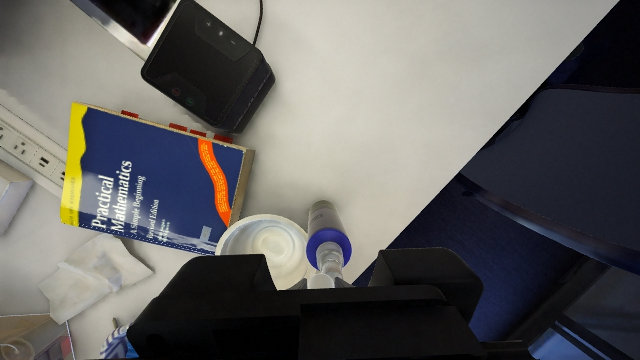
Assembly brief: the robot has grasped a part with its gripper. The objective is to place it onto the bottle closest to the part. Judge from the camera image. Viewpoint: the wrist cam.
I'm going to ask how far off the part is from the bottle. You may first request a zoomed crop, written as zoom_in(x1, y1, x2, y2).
zoom_in(280, 240, 380, 340)
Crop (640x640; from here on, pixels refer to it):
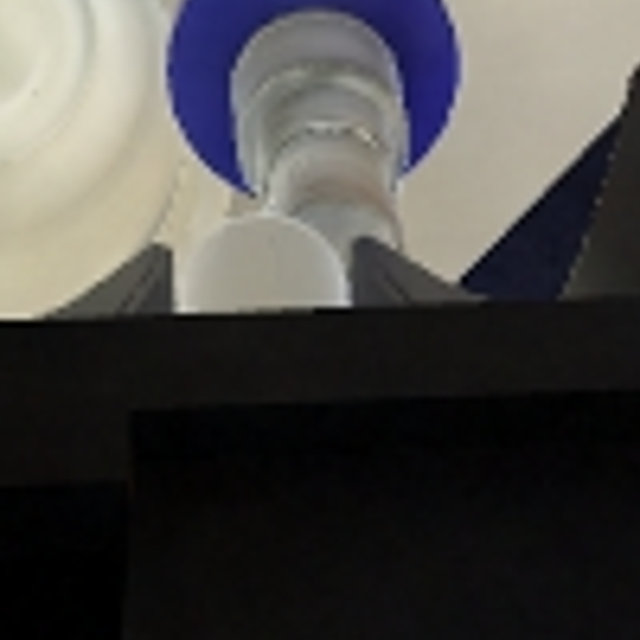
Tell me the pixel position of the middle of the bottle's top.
(341, 267)
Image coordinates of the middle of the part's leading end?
(263, 303)
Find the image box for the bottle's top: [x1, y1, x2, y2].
[276, 205, 406, 327]
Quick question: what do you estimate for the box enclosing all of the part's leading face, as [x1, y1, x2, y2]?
[177, 212, 349, 395]
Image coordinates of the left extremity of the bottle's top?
(275, 274)
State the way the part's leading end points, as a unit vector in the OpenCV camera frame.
[-0.01, 0.12, 0.99]
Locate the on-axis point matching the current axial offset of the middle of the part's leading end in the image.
(343, 281)
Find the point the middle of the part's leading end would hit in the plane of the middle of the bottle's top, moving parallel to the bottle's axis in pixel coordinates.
(262, 289)
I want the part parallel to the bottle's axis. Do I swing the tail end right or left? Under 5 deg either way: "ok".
ok
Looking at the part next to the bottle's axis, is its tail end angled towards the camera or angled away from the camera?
Towards
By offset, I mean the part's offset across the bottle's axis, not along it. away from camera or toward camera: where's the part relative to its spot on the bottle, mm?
away from camera, 1.8 mm
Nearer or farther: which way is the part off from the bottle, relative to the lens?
Farther
